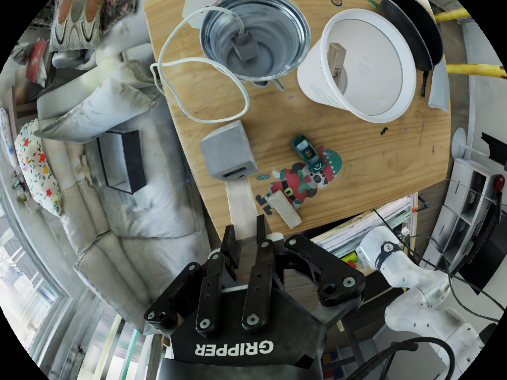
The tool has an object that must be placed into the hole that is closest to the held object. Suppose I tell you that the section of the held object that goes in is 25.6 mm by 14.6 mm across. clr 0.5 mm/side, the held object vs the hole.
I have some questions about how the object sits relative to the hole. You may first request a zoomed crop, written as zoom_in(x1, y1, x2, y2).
zoom_in(170, 150, 300, 280)
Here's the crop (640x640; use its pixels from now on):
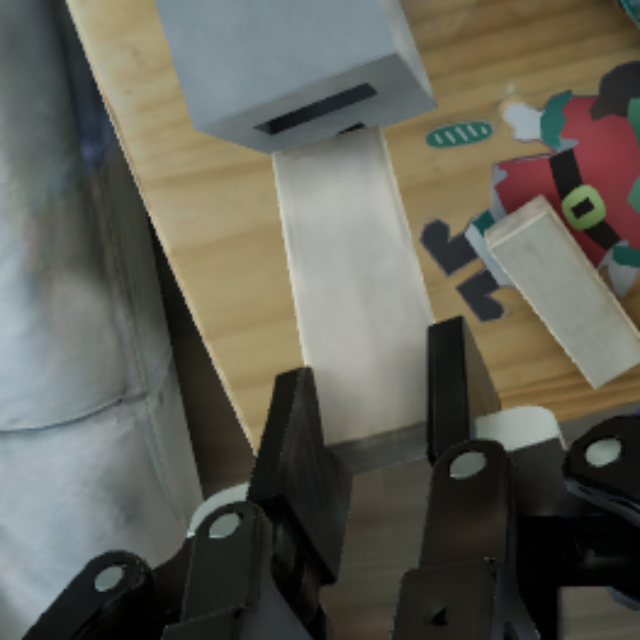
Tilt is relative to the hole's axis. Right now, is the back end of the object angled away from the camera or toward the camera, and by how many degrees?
Toward the camera, 37 degrees
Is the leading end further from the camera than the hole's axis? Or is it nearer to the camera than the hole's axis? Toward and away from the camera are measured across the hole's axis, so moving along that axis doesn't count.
Further
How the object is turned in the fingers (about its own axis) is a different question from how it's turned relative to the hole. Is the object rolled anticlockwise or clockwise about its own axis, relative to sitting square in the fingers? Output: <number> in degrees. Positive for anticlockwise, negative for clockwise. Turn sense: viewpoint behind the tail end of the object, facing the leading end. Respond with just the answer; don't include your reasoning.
-11
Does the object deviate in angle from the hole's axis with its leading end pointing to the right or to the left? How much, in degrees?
5 degrees right
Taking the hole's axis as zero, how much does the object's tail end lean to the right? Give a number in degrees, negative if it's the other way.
-5
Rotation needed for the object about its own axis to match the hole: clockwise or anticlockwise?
Anticlockwise
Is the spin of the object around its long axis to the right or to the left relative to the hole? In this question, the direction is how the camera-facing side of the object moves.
Right
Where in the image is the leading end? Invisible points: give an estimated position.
[332, 158]
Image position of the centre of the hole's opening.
[317, 109]
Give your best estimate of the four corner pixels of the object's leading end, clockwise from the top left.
[270, 150], [380, 121], [391, 165], [286, 193]
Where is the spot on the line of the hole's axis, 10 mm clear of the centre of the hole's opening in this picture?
[332, 152]
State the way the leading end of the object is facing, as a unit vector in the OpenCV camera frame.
[-0.20, -0.72, 0.67]
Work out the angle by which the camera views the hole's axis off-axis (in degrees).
78
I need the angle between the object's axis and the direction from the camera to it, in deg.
45
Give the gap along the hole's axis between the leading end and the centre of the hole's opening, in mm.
9.3
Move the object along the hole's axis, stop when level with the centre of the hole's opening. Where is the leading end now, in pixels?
[319, 121]
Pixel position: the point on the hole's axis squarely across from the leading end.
[331, 149]
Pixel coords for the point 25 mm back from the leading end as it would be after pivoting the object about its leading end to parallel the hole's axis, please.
[368, 260]
